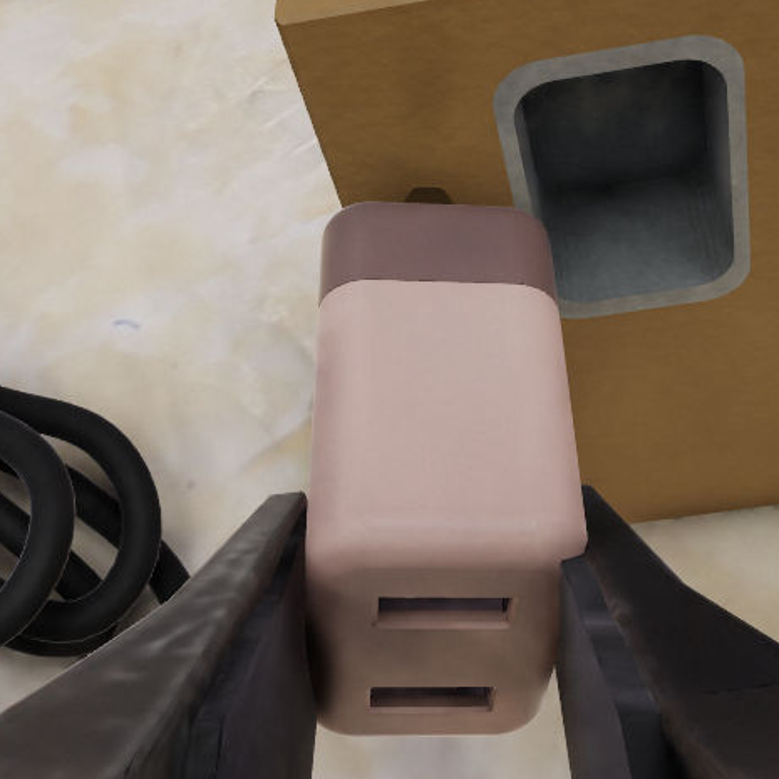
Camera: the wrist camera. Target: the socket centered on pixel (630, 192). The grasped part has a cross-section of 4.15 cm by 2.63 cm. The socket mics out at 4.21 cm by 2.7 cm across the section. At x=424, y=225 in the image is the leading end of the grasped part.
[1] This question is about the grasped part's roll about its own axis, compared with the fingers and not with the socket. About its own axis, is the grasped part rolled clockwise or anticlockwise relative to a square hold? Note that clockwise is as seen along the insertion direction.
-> clockwise

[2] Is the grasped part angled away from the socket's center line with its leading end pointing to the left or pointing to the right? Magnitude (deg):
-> left, 1°

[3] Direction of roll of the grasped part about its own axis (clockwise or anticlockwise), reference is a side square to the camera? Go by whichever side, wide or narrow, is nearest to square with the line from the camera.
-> clockwise

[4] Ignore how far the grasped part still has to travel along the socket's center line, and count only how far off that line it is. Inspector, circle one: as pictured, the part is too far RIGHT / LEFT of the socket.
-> Left

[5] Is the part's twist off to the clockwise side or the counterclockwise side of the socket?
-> clockwise

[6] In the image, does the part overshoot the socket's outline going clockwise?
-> Yes.

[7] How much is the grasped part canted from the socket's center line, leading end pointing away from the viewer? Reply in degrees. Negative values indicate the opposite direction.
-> 1

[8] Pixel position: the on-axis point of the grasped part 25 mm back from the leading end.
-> x=428, y=371

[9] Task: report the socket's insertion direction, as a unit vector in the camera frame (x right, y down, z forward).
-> [-0.05, -0.73, 0.69]

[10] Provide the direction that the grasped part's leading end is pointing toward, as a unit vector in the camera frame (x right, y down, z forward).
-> [-0.05, -0.71, 0.70]

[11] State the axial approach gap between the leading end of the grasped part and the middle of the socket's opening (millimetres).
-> 3 mm

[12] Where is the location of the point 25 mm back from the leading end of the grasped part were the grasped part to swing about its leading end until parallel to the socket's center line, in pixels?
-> x=427, y=373

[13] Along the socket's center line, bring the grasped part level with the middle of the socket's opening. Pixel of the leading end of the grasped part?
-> x=424, y=211
